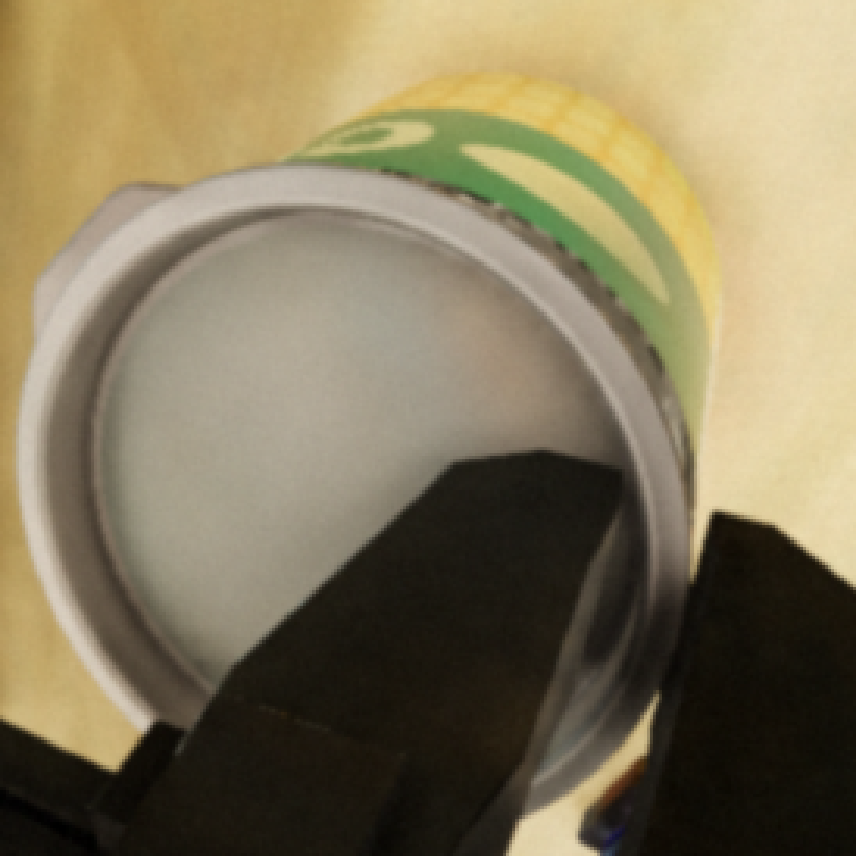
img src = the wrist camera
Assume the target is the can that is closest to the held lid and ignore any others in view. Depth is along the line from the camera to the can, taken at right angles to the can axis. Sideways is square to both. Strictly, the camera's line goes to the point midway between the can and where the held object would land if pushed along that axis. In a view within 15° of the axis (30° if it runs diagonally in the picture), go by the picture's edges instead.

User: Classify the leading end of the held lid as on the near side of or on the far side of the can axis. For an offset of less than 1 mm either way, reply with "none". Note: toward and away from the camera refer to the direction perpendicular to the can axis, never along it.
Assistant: Near side
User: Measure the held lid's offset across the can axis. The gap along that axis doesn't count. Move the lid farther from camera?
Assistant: Yes
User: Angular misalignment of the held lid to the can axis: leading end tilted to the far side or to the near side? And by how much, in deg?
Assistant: Far side, 9.6°
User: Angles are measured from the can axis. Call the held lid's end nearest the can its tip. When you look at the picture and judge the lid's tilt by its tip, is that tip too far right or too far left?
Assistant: The tip is too far right.
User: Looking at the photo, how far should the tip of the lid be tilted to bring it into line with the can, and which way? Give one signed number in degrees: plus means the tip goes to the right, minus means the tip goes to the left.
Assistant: -5.2°
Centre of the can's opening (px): [382, 466]
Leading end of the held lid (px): [348, 510]
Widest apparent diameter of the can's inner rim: 590 px
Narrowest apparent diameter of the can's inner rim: 476 px
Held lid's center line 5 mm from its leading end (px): [328, 531]
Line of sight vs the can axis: 37.5°
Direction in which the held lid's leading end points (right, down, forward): [0.29, -0.23, 0.93]
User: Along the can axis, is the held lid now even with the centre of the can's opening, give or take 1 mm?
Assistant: No
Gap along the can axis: 12 mm
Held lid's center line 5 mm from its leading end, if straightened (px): [328, 540]
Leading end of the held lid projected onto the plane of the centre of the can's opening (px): [390, 448]
